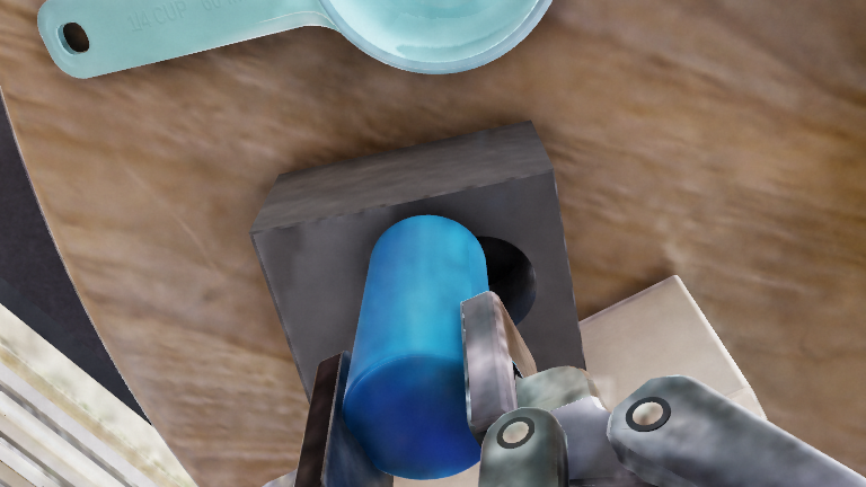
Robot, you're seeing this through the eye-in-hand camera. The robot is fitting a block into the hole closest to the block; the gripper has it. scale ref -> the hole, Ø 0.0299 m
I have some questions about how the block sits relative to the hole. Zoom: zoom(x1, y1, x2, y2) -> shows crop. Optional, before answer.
zoom(250, 97, 640, 487)
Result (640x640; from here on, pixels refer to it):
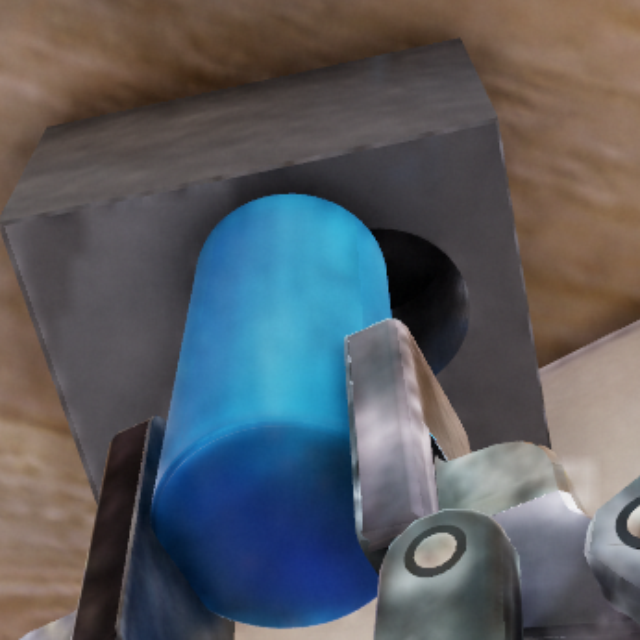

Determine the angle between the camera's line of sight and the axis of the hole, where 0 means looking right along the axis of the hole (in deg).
28 degrees

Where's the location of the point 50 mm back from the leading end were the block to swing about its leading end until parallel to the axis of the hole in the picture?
(293, 470)

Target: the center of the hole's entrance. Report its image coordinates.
(375, 314)

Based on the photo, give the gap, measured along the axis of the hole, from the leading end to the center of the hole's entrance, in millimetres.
2 mm

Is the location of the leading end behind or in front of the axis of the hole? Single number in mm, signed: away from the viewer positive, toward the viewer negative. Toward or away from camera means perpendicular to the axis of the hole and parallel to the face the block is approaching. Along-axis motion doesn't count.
-8

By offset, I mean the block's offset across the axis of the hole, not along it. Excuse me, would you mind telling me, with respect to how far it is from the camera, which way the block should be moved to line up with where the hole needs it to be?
Farther from the camera

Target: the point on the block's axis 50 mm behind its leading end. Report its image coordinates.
(283, 477)

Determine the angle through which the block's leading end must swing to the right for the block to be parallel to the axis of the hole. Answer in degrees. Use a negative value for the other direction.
-1

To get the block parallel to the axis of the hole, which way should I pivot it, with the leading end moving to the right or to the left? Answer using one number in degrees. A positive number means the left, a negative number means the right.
1

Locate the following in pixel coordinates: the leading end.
(291, 279)

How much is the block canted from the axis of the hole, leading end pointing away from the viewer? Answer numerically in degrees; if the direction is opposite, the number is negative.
-1

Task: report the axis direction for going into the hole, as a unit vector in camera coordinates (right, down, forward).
[-0.01, -0.42, 0.91]

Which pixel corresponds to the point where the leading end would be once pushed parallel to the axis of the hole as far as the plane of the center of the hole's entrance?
(291, 273)

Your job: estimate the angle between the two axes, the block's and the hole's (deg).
2 degrees
